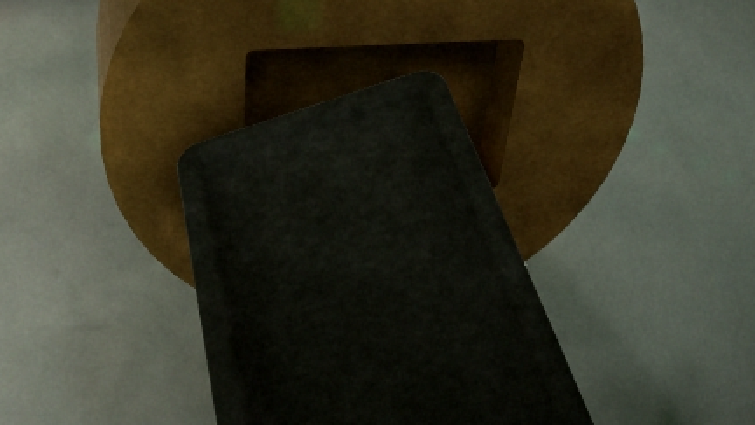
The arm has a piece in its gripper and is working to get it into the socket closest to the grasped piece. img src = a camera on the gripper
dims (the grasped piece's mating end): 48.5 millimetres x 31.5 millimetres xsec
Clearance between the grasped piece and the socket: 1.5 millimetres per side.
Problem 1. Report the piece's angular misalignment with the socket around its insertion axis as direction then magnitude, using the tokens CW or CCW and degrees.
CCW 19
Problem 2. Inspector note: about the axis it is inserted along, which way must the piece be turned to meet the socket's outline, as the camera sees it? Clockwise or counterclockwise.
clockwise
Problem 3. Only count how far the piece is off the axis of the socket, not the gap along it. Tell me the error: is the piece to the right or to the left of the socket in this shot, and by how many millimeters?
To the left, 11.9 millimeters
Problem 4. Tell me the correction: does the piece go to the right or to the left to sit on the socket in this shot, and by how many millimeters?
To the right, 11.9 millimeters
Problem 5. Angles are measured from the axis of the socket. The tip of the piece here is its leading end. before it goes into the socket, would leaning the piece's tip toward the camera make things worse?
yes
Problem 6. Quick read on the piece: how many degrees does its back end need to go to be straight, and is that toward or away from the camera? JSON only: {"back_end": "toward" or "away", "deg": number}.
{"back_end": "toward", "deg": 8}
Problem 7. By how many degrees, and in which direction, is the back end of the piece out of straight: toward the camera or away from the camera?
8°, away from the camera
